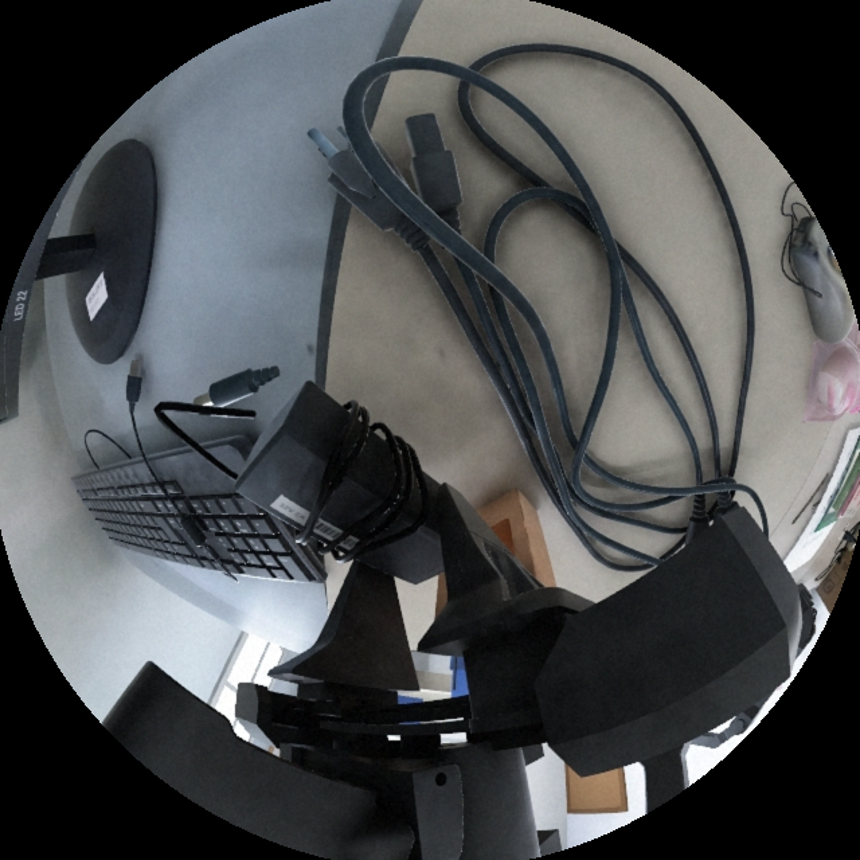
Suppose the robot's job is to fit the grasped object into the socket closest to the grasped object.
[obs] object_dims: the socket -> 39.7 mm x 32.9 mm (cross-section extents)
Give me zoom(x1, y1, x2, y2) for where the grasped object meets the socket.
zoom(160, 330, 570, 740)
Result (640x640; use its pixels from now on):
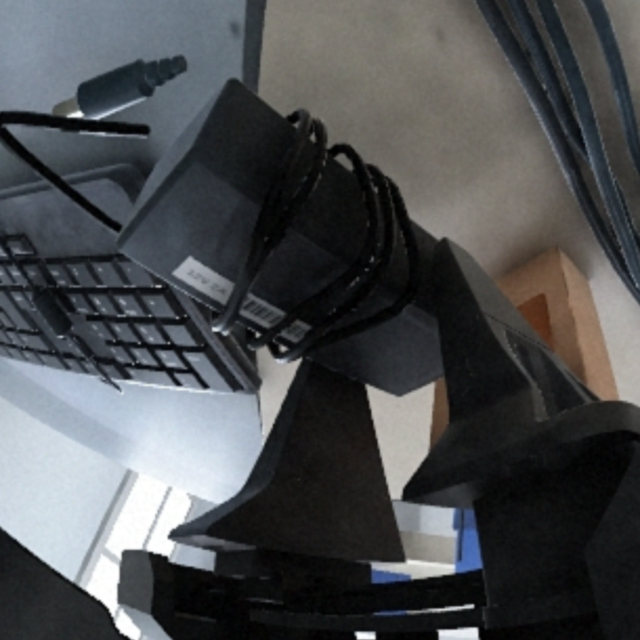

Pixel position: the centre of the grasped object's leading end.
(440, 335)

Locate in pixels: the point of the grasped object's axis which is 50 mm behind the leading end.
(311, 258)

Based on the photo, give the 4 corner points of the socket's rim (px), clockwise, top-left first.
(454, 339), (544, 290), (557, 365), (450, 412)

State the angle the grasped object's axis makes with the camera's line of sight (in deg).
46°

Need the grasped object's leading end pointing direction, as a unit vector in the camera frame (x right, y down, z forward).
[0.65, 0.58, 0.49]

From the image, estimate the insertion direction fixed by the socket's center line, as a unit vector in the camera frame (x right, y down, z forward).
[0.66, 0.70, 0.28]

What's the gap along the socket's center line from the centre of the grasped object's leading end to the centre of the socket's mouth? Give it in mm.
22.7 mm

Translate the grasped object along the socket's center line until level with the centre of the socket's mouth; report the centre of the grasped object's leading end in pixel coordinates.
(485, 371)

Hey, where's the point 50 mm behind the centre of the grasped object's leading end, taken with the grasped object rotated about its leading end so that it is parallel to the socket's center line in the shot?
(318, 228)

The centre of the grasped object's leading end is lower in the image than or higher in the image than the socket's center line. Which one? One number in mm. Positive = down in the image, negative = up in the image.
8.1

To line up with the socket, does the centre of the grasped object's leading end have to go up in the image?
Yes

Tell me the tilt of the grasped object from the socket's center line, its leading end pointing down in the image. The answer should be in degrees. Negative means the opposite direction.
-7

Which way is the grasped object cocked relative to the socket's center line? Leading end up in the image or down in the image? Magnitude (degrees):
Up, 7°

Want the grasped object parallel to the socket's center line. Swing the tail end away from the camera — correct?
Yes

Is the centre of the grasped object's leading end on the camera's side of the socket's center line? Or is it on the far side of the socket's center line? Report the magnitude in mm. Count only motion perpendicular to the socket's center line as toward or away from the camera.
Camera's side, 1.4 mm
